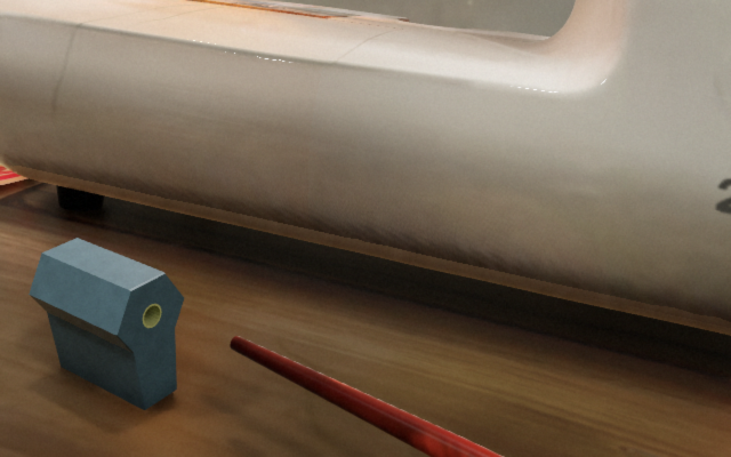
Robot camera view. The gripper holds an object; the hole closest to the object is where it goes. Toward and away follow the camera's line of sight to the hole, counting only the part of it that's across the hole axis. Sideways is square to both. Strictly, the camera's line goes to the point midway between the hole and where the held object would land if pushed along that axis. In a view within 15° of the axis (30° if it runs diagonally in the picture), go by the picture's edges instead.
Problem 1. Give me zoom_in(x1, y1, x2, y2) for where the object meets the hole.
zoom_in(110, 217, 350, 457)
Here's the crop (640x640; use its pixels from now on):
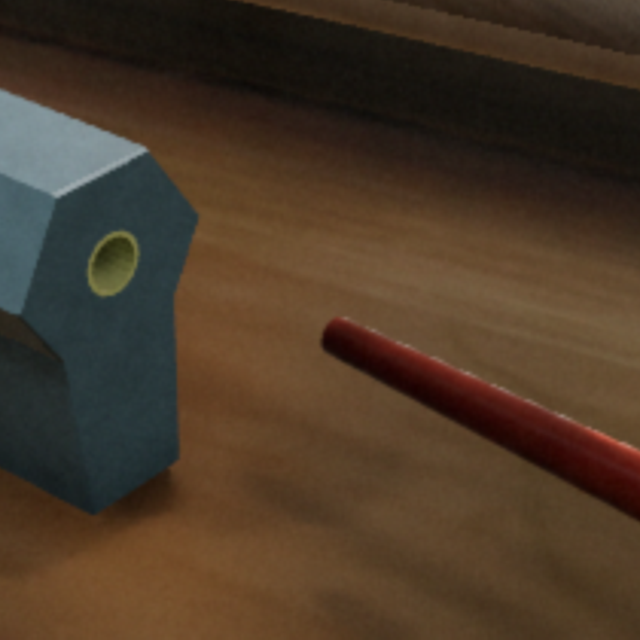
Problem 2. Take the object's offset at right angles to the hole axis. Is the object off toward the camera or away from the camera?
away from the camera
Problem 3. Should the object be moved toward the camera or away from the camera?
toward the camera
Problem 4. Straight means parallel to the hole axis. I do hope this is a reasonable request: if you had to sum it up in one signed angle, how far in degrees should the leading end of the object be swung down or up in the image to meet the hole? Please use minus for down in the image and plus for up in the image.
-3°
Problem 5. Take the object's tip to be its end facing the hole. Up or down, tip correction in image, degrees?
Down 3°
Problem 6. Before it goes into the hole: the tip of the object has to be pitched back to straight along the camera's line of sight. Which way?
Toward the lens
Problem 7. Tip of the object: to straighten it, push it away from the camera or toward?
Toward
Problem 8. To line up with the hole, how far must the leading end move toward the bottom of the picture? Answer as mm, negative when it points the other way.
2.0
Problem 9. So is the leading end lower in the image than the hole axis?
No
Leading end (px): (328, 332)
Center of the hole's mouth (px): (113, 263)
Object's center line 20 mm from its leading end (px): (493, 415)
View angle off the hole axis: 48 degrees
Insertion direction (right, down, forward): [-0.82, -0.25, 0.51]
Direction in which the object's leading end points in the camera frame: [-0.78, -0.28, 0.56]
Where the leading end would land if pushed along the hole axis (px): (167, 262)
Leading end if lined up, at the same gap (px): (276, 335)
